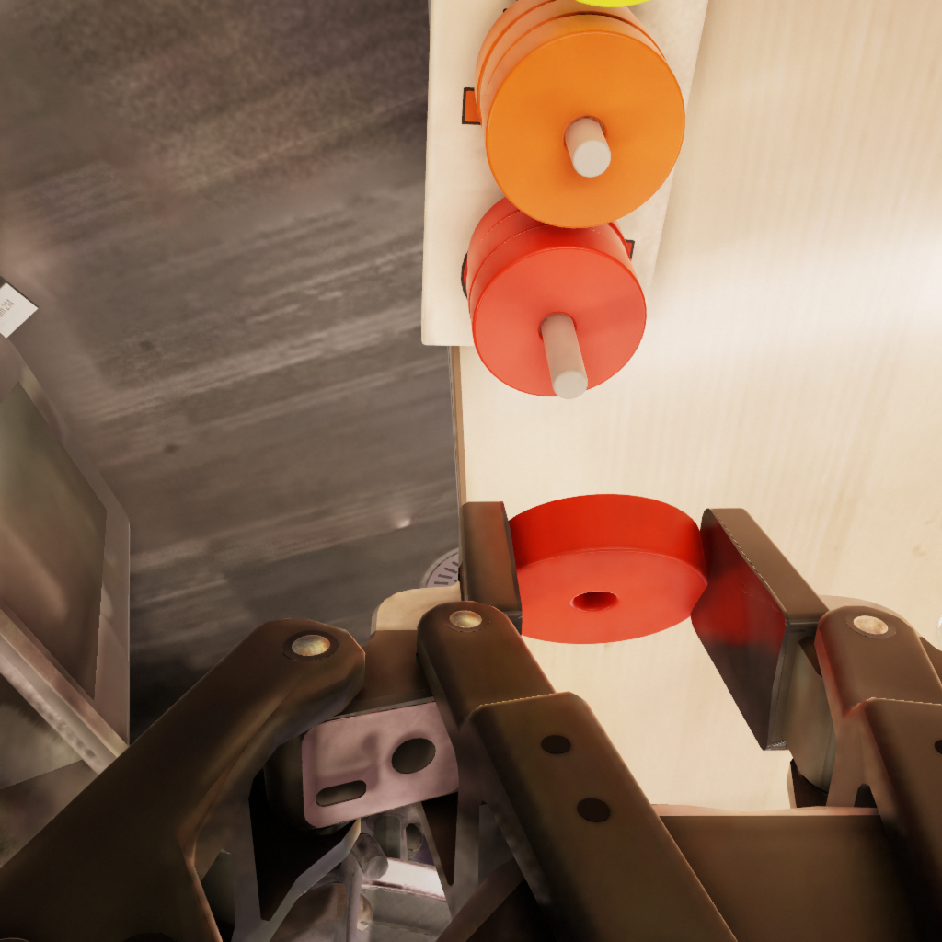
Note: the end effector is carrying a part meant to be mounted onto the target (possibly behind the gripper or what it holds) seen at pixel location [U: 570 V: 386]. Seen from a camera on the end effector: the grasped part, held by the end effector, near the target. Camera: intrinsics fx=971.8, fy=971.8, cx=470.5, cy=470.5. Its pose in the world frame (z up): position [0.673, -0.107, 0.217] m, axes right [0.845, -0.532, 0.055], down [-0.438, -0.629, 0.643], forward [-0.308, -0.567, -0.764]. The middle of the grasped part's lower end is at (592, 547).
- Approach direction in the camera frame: [-0.05, -0.64, 0.76]
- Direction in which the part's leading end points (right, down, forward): [-0.02, -0.84, 0.54]

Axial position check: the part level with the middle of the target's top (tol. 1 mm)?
No
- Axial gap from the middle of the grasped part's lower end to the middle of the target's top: 35.2 mm
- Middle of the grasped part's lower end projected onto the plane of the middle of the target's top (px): (566, 424)
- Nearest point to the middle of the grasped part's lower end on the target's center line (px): (599, 508)

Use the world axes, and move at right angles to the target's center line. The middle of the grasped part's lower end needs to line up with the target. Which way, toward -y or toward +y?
+y

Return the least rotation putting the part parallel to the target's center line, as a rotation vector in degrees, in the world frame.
[-14, 11, 0]

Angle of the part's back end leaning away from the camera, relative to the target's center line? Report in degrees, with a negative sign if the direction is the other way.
16

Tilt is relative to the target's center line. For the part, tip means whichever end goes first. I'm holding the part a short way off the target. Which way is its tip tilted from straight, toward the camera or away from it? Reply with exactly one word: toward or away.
toward

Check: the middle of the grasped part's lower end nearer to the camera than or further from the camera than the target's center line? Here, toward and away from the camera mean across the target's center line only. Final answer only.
Further

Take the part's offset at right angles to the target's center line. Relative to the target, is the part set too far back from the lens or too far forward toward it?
Too far back from the lens, 8.9 mm.

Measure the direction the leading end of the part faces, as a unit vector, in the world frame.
[0.18, 0.23, -0.96]

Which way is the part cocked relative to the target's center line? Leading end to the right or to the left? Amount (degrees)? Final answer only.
Right, 6 degrees

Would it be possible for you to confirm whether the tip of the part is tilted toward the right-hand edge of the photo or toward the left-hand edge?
It is tilted toward the right-hand edge.
